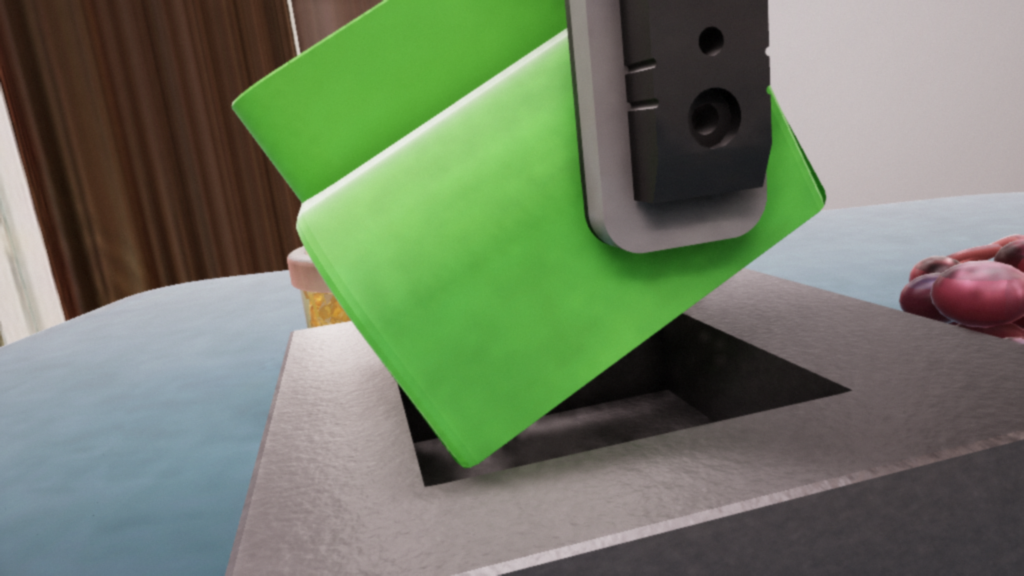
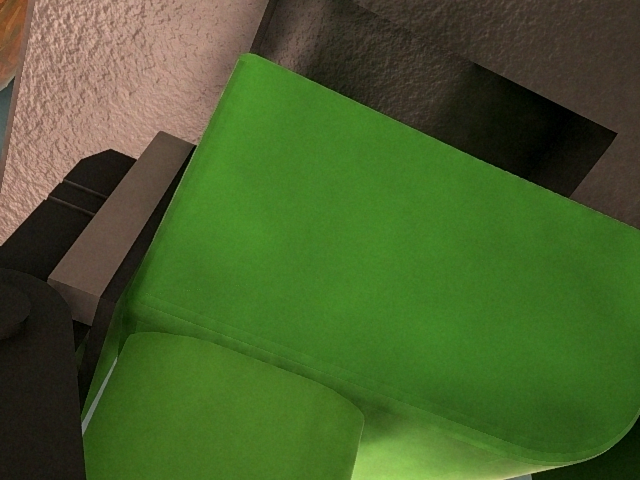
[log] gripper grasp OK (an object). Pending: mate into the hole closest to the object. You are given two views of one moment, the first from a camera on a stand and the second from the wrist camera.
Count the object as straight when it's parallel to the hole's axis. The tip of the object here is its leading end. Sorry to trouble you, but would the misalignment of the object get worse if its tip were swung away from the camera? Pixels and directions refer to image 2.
No

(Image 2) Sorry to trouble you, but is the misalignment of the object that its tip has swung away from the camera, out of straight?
No

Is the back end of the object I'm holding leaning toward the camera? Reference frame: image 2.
No.

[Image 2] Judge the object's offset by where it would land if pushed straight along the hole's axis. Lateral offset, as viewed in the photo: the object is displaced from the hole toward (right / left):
Right

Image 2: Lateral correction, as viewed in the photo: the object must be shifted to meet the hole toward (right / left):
Left

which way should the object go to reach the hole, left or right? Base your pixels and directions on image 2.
left

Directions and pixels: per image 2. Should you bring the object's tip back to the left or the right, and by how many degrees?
The left, 8°

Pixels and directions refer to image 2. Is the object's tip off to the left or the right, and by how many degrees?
The right, 8°

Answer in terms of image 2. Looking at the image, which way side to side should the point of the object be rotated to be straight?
Left
